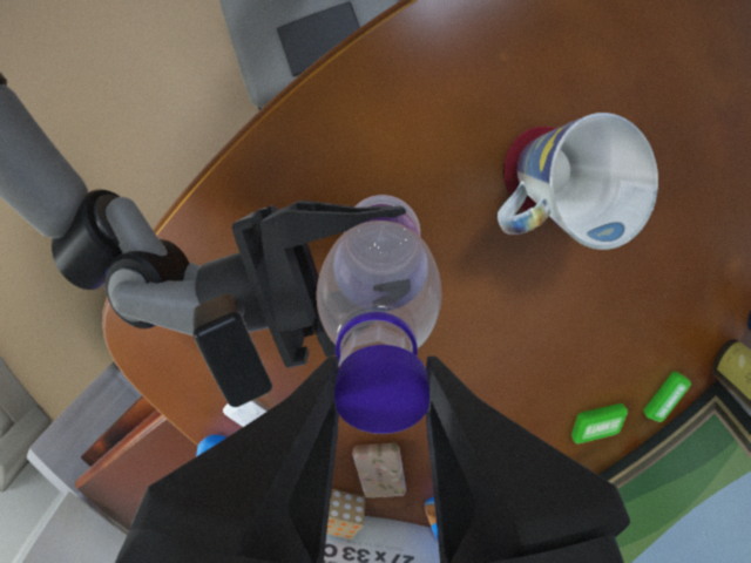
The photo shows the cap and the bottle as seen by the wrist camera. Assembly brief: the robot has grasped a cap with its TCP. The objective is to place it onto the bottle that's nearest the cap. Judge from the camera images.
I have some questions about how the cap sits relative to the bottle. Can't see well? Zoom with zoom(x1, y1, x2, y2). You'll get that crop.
zoom(290, 280, 450, 440)
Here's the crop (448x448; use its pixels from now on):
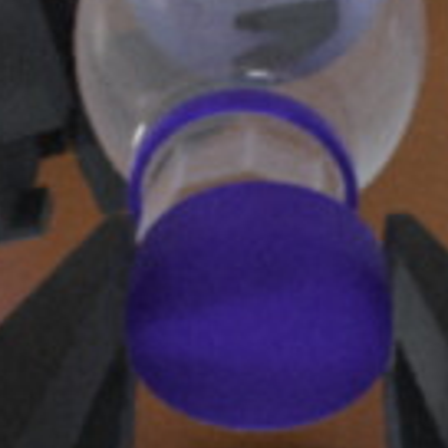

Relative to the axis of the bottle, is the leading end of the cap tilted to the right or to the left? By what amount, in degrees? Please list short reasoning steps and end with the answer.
Leading end at (259, 281)
10 mm back along its center line: (259, 341)
If it were straight, that would be at (257, 336)
The difference has a component of 1.8 px to the right
At about 9.25 px/mm, that's 1.8 / 9.25 = 0.2 mm
Its tail end leans asin(0.2 / 10) = 1° that way, so its leading end points to the left
=> 1° left

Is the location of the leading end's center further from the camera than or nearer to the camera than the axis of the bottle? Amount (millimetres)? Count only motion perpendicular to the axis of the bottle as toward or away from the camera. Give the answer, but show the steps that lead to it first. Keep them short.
Leading end at (259, 281), bottle at (240, 249)
Gap along the axis ≈ 2.6 mm
Pushed straight on, it lands at (259, 268)
Its miss has a component of 18.1 px further from the camera
Scale that way ≈ 6.81 px/mm
Offset = 18.1 / 6.81 = 2.7 mm
=> 2.7 mm further

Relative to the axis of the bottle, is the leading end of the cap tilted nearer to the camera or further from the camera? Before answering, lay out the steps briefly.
If it were straight, the cap would be seen about 37° from end-on
It's seen about 41° from end-on
Its tail end leans 41 - 37 = 4° further from the camera, so its leading end points nearer to the camera
=> Nearer

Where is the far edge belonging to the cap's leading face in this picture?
(254, 368)

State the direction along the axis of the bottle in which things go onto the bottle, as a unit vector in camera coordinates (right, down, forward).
[0.03, -0.36, 0.93]

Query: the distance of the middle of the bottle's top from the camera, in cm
11.8 cm
